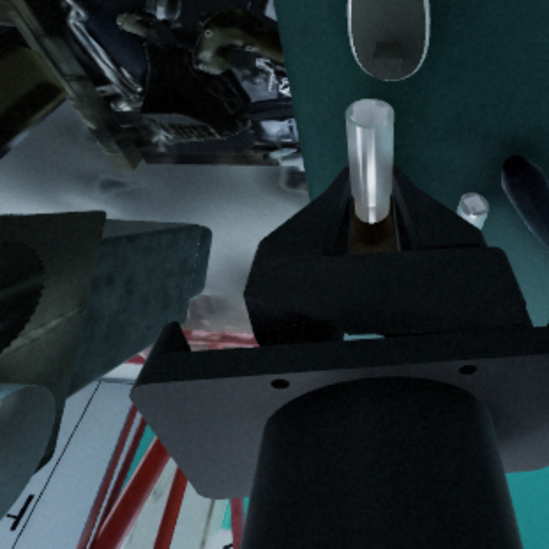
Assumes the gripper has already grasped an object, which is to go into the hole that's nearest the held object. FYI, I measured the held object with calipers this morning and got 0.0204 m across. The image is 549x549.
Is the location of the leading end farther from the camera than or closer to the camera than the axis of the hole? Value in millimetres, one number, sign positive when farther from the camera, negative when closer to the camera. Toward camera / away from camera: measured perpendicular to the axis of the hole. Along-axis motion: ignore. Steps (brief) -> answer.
Leading end at (372, 209), hole at (371, 224)
Gap along the axis ≈ 1.0 mm
Pushed straight in, it lands at (372, 210)
Its miss has a component of 14.3 px farther from the camera
Scale that way ≈ 1.71 px/mm
Offset = 14.3 / 1.71 = 8.4 mm
Answer: 8.4

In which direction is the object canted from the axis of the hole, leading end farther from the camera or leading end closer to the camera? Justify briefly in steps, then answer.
If it were straight, the object would be seen about 33° from end-on
It's seen about 38° from end-on
Its rear end leans 38 - 33 = 5° farther from the camera, so its leading end points closer to the camera
Answer: Closer
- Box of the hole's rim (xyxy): [350, 206, 392, 244]
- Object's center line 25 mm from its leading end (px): (371, 176)
